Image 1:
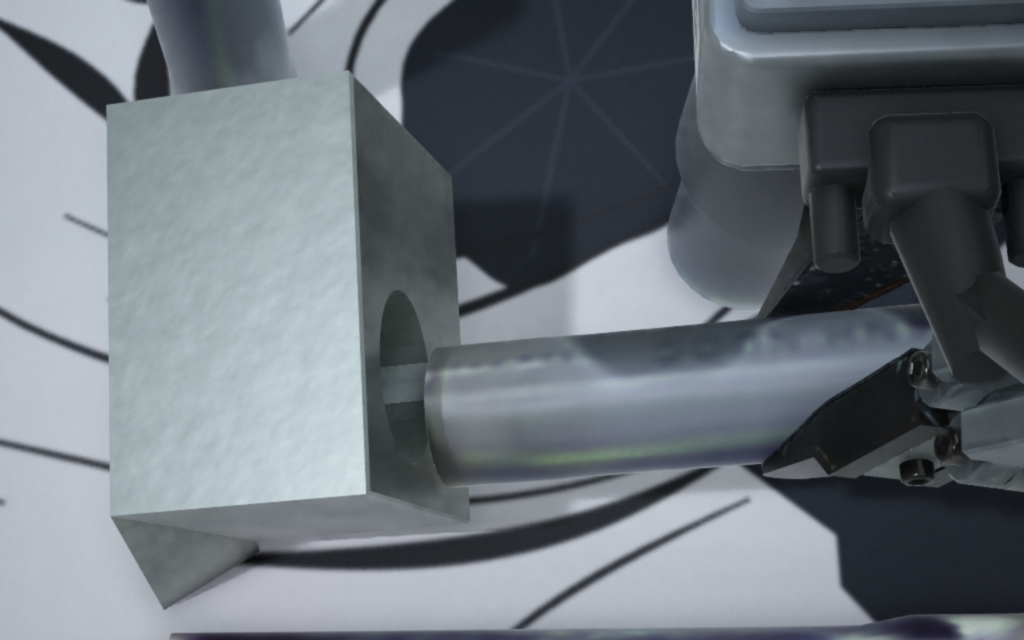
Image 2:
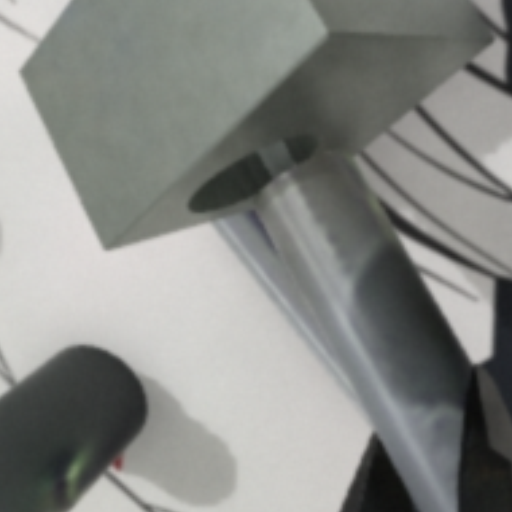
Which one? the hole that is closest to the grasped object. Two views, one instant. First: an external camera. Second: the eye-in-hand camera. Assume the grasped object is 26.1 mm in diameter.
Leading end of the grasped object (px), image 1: x=443, y=417
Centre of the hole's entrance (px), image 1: x=406, y=377
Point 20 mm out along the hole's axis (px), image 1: x=517, y=365
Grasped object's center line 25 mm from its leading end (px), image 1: x=575, y=406
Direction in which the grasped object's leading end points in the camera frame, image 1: [-0.97, 0.09, 0.21]
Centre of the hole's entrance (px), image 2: x=256, y=174
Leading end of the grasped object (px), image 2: x=301, y=177
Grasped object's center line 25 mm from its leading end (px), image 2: x=352, y=267
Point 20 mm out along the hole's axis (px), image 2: x=300, y=254
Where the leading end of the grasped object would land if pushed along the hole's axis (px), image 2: x=299, y=172
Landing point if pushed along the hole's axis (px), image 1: x=436, y=417
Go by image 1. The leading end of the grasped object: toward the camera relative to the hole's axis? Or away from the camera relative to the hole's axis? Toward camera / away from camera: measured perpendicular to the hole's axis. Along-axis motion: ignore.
Away
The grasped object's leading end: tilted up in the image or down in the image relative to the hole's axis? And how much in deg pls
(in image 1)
Up, 1°
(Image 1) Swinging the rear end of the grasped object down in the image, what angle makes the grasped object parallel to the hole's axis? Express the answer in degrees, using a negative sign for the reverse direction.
-1
